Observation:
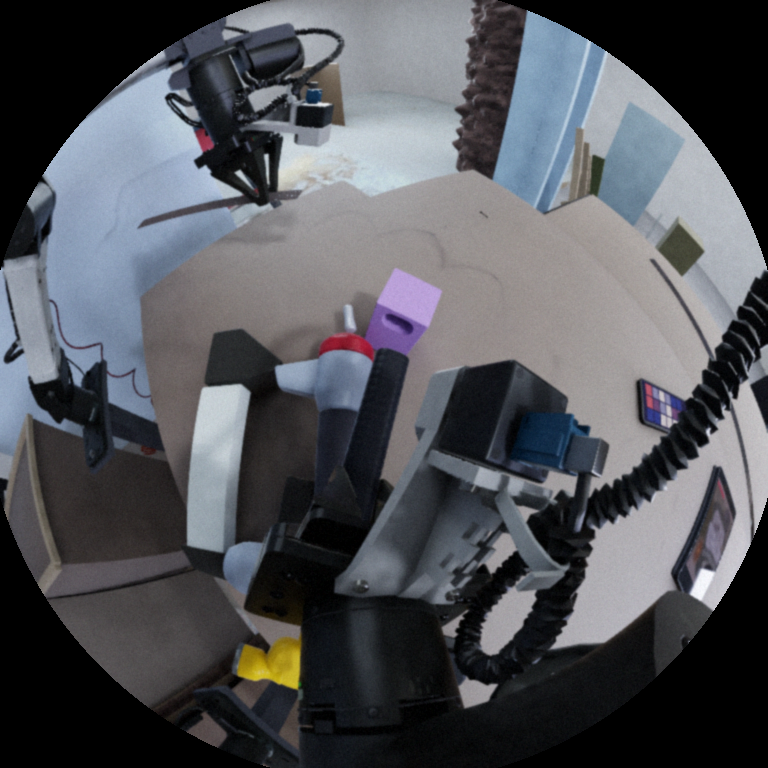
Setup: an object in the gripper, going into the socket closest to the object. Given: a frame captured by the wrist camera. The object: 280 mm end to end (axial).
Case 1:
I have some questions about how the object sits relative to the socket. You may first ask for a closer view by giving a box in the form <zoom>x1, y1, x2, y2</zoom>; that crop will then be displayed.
<zoom>290, 270, 480, 460</zoom>
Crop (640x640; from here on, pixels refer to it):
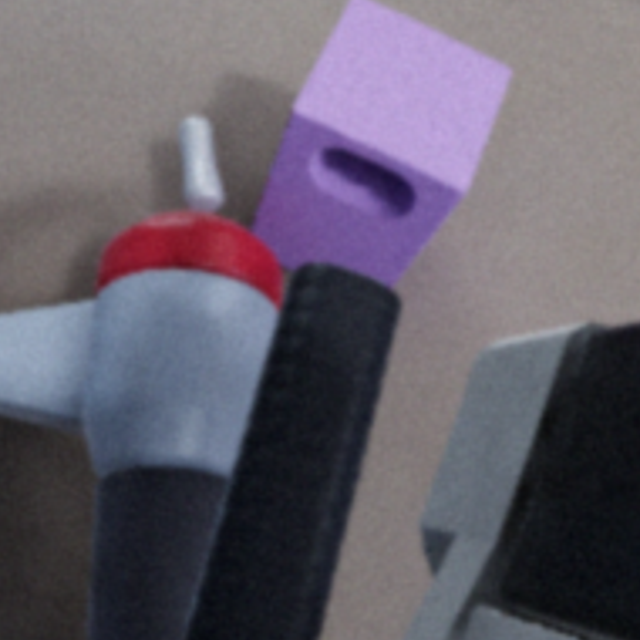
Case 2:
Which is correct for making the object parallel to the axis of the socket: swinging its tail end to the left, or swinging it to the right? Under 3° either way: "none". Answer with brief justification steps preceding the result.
Leading end at (345, 291)
50 mm back along its center line: (297, 466)
If it were straight, that would be at (268, 469)
The difference has a component of 24.6 px to the right
At about 4.35 px/mm, that's 24.6 / 4.35 = 5.7 mm
Its tail end leans asin(5.7 / 50) = 7° that way, so its leading end points to the left
Answer: Left
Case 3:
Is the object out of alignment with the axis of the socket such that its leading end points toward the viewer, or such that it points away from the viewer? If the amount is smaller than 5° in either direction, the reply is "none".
Away
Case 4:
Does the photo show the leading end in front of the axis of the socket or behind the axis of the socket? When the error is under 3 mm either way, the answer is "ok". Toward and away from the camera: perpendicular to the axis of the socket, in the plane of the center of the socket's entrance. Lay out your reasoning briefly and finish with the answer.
Leading end at (345, 291), socket at (361, 184)
Gap along the axis ≈ 36.8 mm
Pushed straight in, it lands at (393, 179)
Its miss has a component of 17.2 px toward the viewer
Scale that way ≈ 1.94 px/mm
Offset = 17.2 / 1.94 = 8.9 mm
Answer: In front
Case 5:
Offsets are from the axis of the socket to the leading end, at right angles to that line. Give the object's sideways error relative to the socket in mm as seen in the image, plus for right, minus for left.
+7.4 mm
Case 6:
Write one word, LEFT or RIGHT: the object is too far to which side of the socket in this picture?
RIGHT
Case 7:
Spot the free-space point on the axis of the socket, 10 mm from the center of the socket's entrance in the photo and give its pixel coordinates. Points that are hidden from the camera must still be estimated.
(349, 212)
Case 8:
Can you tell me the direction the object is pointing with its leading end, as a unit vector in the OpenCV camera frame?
[0.23, -0.84, 0.49]
